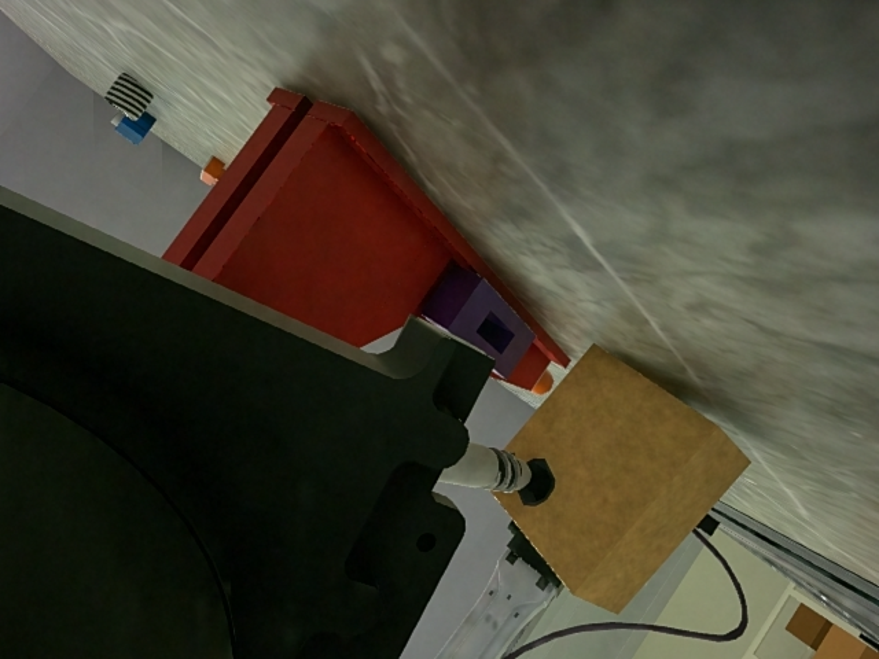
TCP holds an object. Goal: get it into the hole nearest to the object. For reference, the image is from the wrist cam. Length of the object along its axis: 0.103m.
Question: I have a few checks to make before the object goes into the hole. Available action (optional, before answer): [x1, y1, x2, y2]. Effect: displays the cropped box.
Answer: [450, 390, 590, 530]
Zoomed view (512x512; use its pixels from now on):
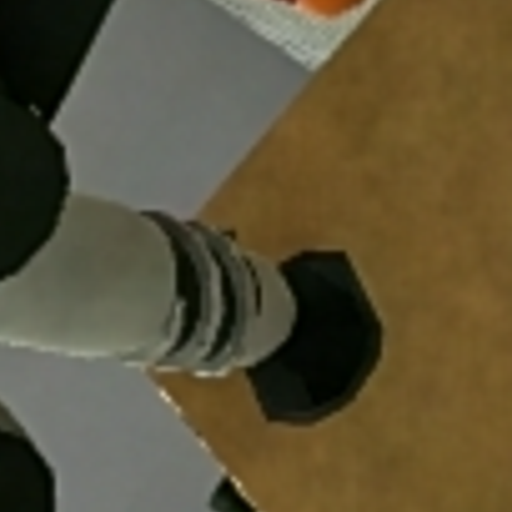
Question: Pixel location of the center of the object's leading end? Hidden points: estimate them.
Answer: [269, 313]
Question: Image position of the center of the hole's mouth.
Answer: [306, 335]
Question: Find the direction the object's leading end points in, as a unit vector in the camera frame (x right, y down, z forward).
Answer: [0.73, 0.29, 0.62]
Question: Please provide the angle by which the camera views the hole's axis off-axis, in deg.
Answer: 38.2
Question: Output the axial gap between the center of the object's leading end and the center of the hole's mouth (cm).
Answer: 0.65
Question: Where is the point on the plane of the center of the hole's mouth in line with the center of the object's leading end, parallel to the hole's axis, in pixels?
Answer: [305, 335]
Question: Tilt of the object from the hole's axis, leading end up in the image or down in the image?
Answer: up
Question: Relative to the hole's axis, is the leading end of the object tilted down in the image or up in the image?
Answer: up
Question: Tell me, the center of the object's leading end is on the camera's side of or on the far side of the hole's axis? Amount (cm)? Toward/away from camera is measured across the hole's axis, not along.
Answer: 0.02 cm to the far side
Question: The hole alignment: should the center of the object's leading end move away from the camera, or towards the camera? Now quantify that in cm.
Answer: 0.02 cm towards
